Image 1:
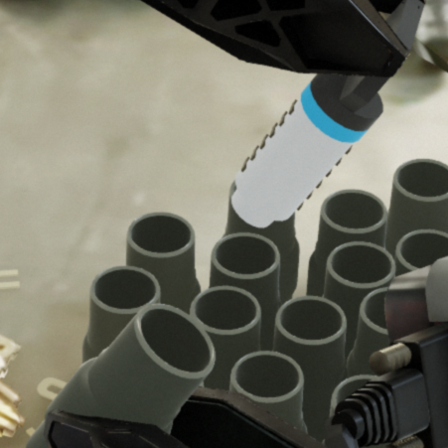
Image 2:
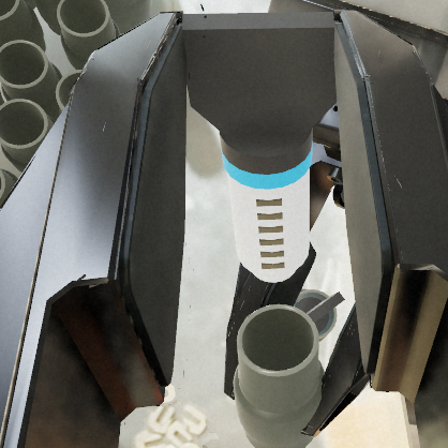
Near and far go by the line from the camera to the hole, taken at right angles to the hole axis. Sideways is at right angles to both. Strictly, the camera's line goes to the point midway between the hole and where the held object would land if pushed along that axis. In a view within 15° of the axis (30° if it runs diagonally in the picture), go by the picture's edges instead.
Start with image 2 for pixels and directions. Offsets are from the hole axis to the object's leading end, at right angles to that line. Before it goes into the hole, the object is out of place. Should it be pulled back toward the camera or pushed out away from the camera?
Pushed out

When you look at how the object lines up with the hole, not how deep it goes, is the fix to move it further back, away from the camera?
Yes

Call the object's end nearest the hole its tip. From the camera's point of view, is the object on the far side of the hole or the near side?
The near side
